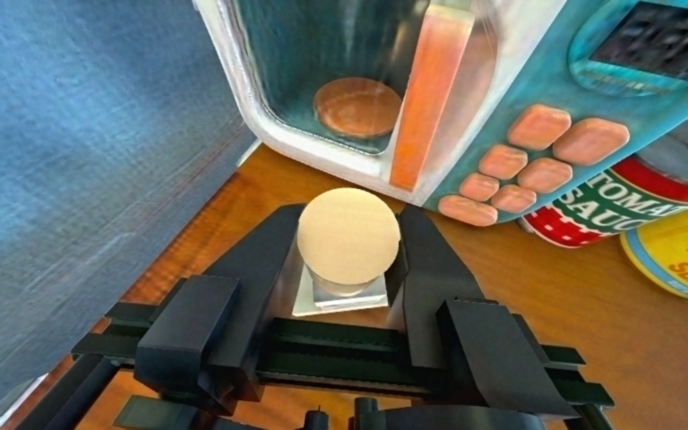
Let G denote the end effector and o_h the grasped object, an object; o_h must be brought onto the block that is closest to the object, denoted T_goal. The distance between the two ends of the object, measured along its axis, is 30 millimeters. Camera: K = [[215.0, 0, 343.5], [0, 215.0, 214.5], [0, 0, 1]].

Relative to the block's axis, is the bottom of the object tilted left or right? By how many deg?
left, 1°
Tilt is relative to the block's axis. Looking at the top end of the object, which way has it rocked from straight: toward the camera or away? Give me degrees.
Toward the camera, 2°
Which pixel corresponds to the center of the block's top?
(347, 263)
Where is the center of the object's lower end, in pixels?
(343, 258)
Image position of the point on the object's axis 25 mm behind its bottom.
(347, 236)
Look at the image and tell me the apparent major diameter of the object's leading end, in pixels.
72 px
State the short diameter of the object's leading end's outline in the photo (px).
71 px
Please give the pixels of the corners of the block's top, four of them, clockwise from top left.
(310, 235), (375, 229), (388, 294), (313, 303)
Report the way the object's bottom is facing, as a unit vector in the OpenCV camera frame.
[-0.06, 0.44, 0.90]
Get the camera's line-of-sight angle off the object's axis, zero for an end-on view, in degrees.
15°
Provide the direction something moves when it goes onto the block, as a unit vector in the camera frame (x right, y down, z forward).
[-0.05, 0.48, 0.88]
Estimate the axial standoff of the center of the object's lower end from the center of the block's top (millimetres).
7.3 mm
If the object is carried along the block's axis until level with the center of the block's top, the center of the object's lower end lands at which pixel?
(342, 263)
